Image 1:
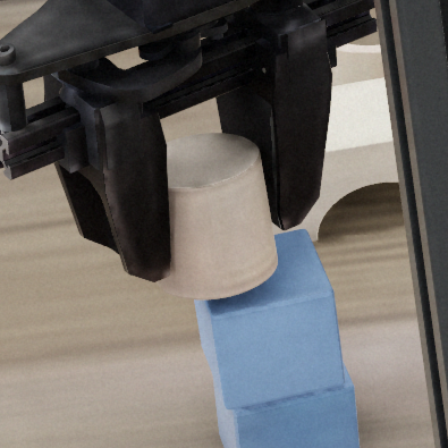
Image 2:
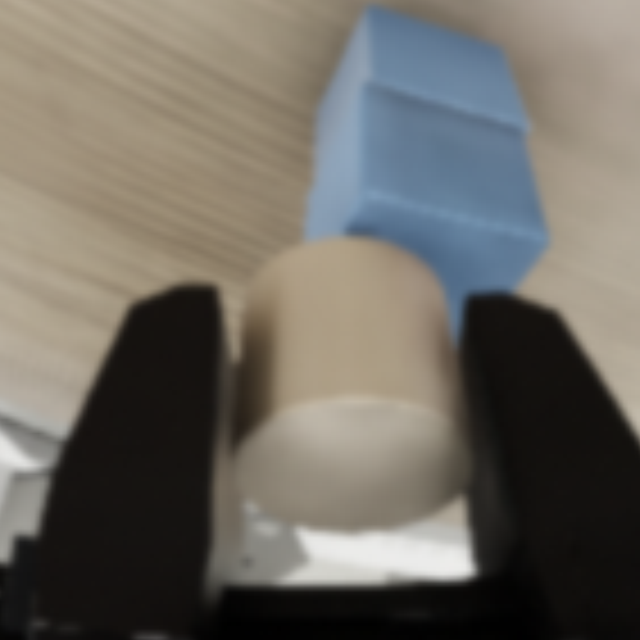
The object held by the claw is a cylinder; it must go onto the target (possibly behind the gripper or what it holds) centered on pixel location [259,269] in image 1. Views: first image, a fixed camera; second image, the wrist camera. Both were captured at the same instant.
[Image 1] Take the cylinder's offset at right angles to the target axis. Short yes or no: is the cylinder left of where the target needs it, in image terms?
Yes

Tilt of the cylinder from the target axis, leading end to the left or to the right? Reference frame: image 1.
right

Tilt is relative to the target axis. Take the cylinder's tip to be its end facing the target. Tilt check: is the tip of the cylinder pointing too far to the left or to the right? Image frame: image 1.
right

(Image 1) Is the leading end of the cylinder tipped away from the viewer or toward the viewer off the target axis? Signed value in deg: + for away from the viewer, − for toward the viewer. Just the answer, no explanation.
-8

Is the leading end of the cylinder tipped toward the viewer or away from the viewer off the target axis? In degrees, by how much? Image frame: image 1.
8° toward

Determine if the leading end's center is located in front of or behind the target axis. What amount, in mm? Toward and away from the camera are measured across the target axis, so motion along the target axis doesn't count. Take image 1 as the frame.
5.5 mm in front

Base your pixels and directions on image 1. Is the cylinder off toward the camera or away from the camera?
toward the camera
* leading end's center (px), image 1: (217, 272)
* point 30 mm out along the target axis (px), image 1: (246, 163)
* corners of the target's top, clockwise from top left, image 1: (185, 250), (306, 225), (334, 289), (211, 315)
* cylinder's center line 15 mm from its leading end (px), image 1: (207, 214)
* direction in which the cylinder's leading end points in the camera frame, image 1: [0.13, 0.88, 0.46]
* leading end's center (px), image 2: (345, 310)
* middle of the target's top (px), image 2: (421, 285)
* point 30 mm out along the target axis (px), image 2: (439, 463)
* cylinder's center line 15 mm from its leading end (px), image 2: (348, 388)
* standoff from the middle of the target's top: 4.6 mm
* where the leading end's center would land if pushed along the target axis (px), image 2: (344, 286)
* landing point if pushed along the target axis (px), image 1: (219, 288)

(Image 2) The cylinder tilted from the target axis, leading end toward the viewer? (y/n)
no

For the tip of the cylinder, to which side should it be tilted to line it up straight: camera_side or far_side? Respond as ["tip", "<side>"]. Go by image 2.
["tip", "camera_side"]
